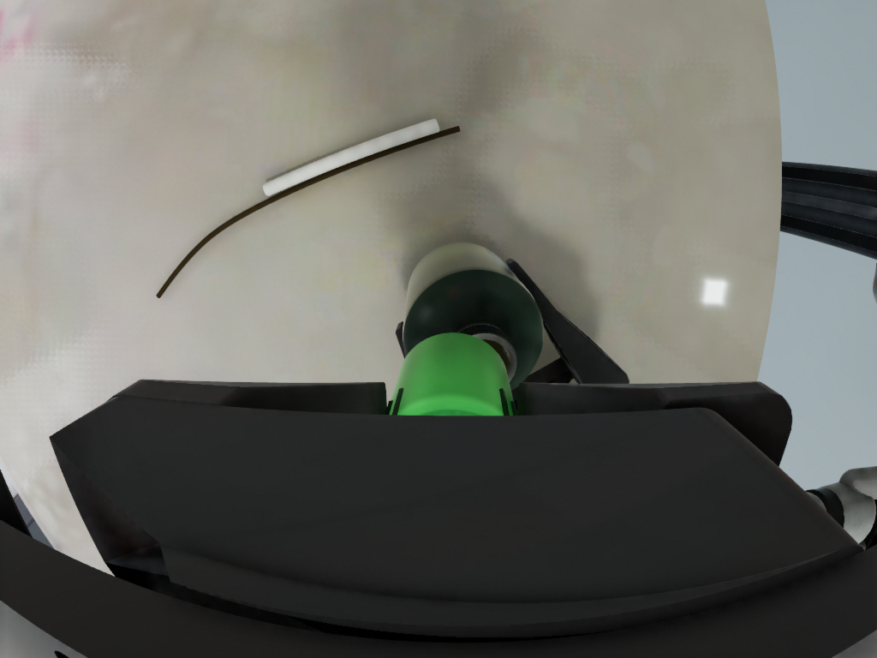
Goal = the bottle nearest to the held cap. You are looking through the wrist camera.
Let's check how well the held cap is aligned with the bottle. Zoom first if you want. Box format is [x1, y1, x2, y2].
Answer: [380, 250, 590, 460]
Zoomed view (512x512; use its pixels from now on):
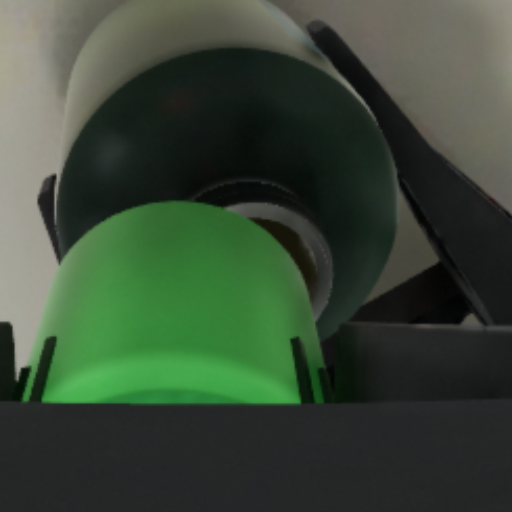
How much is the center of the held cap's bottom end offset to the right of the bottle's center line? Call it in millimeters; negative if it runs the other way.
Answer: -11.4
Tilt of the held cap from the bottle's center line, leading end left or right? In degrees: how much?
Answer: 4.6° right
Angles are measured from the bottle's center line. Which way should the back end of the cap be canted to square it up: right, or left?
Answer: It should be canted right.
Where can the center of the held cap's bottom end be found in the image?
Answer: x=178, y=325
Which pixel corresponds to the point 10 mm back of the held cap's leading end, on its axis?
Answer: x=176, y=361
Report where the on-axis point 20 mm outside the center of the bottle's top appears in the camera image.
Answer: x=270, y=349
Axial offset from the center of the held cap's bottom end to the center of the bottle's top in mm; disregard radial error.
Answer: 12.3 mm
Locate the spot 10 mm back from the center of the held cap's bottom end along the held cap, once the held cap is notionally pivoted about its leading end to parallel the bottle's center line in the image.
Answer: x=183, y=361
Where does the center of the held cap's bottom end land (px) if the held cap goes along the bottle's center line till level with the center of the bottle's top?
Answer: x=172, y=286
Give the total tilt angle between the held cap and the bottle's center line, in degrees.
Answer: 4.7
